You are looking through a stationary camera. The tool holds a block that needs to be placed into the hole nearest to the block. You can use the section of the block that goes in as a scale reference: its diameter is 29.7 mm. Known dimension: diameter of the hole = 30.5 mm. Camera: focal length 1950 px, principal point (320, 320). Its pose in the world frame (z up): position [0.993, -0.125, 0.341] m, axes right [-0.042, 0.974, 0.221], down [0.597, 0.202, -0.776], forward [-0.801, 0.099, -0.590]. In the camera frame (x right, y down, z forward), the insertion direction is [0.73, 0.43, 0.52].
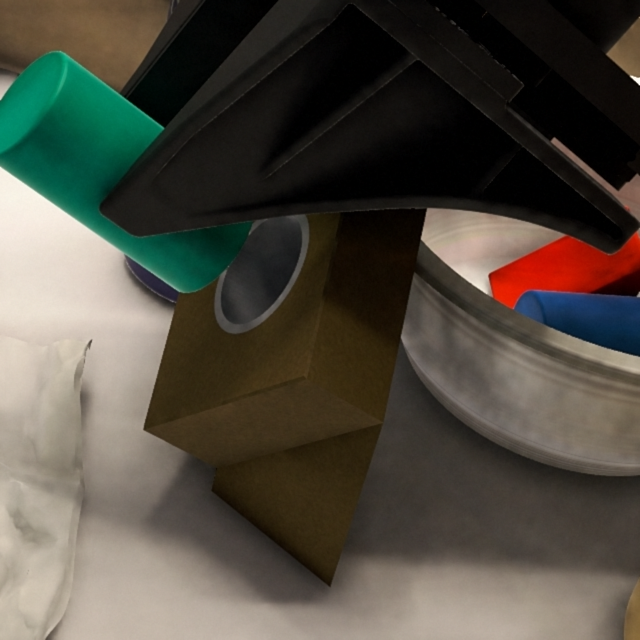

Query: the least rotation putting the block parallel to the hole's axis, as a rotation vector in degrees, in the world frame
[3, 2, 3]
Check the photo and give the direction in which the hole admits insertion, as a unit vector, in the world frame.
[-0.19, 0.85, -0.48]
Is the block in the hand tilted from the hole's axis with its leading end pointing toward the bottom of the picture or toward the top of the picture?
down
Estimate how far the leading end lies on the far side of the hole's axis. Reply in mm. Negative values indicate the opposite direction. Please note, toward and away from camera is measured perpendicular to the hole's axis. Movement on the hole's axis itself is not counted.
0.5
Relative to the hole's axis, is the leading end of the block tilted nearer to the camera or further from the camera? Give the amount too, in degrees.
nearer, 1°
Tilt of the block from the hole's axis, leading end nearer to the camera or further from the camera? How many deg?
nearer, 1°
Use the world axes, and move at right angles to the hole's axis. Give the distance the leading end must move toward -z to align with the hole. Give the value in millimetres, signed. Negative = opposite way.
-0.4
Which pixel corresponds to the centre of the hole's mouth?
(260, 268)
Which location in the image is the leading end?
(214, 242)
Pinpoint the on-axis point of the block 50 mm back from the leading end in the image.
(56, 127)
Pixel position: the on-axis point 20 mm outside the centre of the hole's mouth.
(198, 231)
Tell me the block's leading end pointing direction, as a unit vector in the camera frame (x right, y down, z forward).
[0.70, 0.51, 0.50]
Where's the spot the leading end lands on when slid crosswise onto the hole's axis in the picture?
(215, 241)
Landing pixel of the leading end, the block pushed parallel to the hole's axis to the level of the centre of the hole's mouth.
(259, 268)
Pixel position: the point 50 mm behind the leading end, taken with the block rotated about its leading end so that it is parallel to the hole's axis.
(48, 143)
